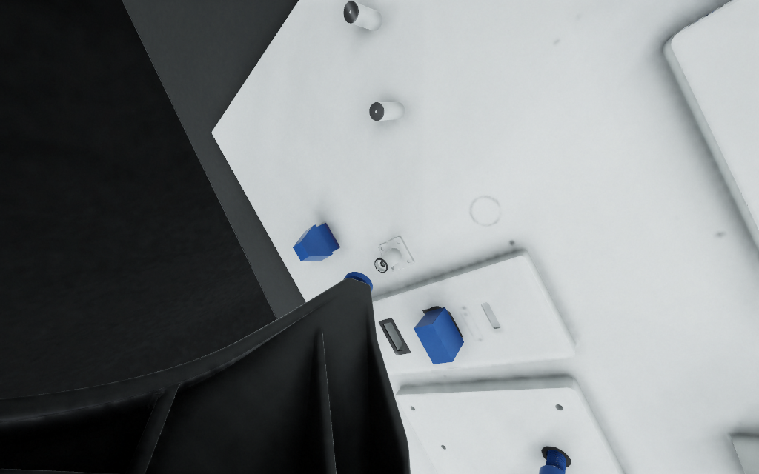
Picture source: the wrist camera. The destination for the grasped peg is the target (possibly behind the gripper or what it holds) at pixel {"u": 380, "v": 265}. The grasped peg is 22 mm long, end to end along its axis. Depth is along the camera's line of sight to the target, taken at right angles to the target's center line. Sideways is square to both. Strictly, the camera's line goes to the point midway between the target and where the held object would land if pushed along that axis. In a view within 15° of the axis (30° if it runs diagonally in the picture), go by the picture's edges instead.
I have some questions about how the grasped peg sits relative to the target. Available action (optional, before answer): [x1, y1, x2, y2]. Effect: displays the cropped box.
[320, 220, 420, 320]
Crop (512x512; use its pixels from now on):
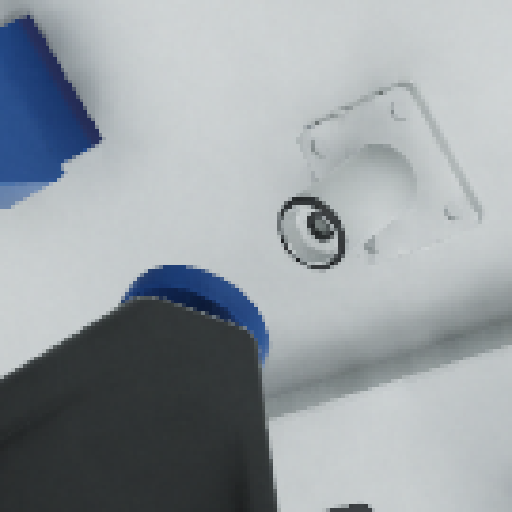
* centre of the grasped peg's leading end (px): (198, 322)
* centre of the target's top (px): (309, 235)
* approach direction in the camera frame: [0.54, -0.33, 0.78]
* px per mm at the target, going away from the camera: 7.2
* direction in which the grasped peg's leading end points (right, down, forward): [0.31, -0.54, 0.79]
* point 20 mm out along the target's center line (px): (195, 319)
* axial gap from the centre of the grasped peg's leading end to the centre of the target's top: 20.2 mm
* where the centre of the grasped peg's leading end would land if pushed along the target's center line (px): (312, 237)
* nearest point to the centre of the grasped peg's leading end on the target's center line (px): (194, 320)
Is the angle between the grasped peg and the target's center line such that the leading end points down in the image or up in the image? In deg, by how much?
up, 18°
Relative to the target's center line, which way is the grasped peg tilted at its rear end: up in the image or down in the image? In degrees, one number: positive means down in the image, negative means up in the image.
18
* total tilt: 18°
